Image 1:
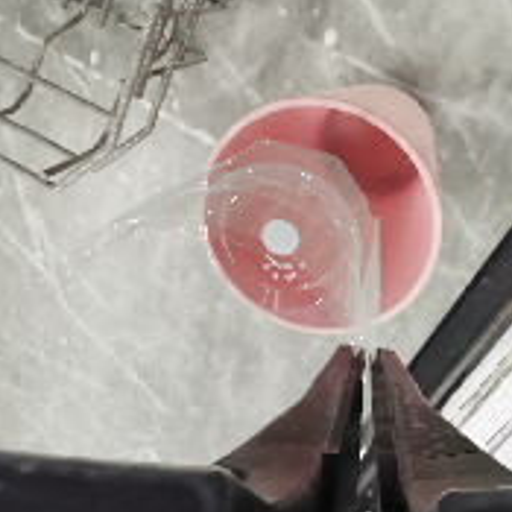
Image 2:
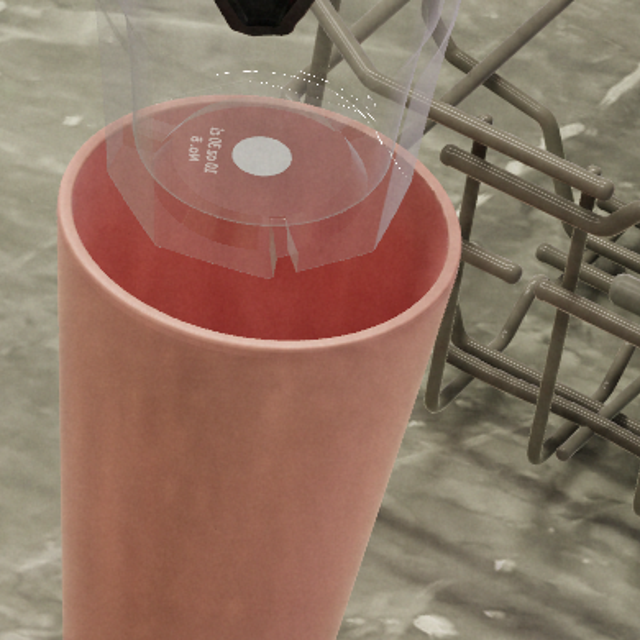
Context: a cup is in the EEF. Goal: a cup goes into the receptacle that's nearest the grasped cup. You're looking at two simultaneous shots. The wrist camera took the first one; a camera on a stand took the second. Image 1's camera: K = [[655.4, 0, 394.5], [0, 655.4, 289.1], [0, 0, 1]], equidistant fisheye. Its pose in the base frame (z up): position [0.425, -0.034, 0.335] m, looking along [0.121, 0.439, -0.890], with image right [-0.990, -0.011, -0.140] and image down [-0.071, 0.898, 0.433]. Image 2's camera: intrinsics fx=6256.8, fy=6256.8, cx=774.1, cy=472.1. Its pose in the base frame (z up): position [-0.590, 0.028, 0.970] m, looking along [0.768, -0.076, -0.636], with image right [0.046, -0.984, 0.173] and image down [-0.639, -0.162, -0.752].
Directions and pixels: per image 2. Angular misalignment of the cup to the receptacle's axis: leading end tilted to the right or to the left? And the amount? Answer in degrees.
right, 2.4°

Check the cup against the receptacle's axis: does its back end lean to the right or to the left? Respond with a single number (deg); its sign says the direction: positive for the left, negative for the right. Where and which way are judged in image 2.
2.4

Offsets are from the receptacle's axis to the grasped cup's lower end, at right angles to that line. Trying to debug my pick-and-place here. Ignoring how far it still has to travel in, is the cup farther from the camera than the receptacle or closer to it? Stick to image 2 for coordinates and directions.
Farther

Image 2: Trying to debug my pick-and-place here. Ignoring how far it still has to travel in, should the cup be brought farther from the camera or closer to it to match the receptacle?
Closer

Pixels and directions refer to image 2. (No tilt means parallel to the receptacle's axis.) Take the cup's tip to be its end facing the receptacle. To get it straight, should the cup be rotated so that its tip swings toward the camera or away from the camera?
Toward the camera
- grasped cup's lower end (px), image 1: (284, 230)
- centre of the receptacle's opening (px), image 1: (314, 223)
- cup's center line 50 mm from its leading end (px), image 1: (243, 301)
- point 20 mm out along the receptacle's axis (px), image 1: (298, 245)
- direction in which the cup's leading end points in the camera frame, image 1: [0.08, -0.47, 0.88]
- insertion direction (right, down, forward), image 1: [0.14, -0.43, 0.89]
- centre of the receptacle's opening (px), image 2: (261, 217)
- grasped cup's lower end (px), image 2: (259, 177)
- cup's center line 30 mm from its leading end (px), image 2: (270, 72)
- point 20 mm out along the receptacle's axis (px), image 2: (272, 145)
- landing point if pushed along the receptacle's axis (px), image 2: (258, 189)
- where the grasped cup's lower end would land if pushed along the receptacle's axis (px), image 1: (287, 227)

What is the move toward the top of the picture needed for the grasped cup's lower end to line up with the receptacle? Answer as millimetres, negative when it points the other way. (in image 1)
1.7

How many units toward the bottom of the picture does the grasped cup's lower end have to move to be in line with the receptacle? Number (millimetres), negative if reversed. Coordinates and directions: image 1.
-1.7
